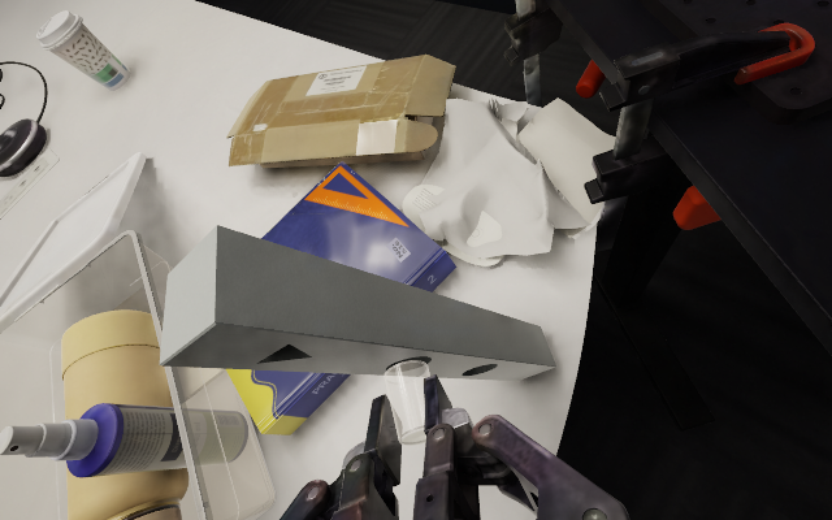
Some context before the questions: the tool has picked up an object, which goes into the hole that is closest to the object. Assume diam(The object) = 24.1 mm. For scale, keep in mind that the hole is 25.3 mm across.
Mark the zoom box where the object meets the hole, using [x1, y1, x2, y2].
[340, 340, 470, 470]
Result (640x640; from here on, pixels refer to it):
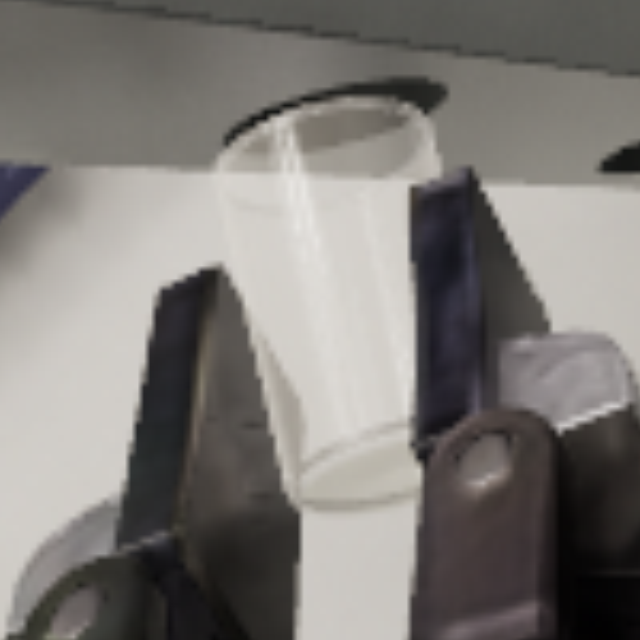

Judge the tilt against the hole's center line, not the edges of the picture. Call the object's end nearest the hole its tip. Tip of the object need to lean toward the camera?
Yes

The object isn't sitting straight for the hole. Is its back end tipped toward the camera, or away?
Toward

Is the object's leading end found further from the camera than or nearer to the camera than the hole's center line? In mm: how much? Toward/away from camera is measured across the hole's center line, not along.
Unclear from this view: somewhere between 4.0 mm nearer and 8.0 mm further. I'd look again from closer, or from another side.

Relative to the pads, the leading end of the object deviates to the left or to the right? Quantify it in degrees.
0°

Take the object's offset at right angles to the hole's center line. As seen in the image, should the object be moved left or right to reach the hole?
Right

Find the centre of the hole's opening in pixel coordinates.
(336, 118)

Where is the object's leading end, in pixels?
(323, 154)

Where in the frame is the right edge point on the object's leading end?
(430, 127)

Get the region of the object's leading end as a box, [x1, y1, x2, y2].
[214, 96, 430, 208]

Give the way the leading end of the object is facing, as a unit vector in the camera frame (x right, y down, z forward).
[-0.23, -0.72, 0.66]

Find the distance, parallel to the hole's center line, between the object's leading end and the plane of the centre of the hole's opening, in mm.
3.4 mm

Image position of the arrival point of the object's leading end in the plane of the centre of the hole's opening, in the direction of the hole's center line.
(316, 123)
